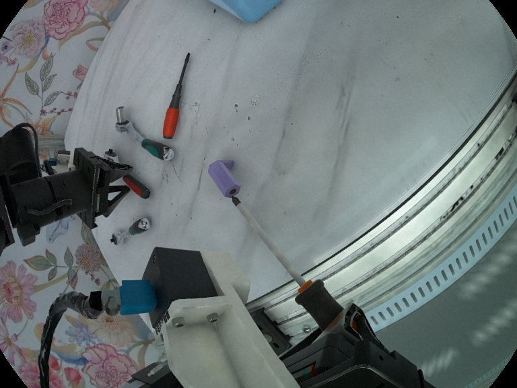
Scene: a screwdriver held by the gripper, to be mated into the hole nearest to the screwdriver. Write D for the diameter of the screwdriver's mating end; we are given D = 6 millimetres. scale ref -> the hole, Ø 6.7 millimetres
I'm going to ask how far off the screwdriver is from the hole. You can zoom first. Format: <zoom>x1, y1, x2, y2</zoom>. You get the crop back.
<zoom>190, 160, 290, 260</zoom>
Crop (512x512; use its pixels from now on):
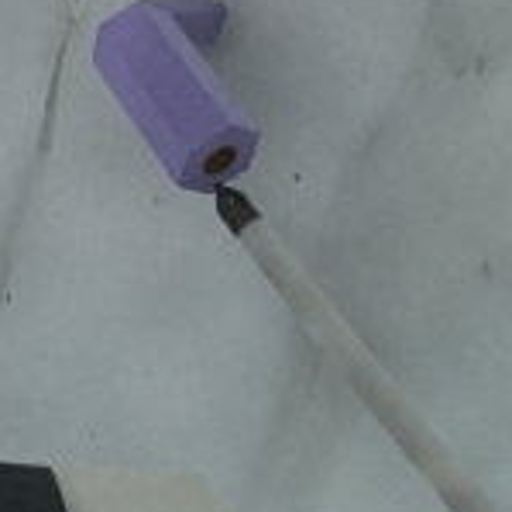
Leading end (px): [216, 184]
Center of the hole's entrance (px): [219, 160]
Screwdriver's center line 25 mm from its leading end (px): [293, 283]
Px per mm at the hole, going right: 5.5
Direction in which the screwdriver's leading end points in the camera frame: [-0.59, -0.67, 0.45]
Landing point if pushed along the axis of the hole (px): [211, 178]
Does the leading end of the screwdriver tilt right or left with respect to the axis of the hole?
Left
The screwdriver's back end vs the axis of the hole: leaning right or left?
Right
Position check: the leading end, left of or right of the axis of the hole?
Left
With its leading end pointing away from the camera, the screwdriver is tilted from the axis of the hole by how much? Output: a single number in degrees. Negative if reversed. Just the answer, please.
-1
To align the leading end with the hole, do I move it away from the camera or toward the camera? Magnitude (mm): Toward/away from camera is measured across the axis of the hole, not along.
3.3 mm toward
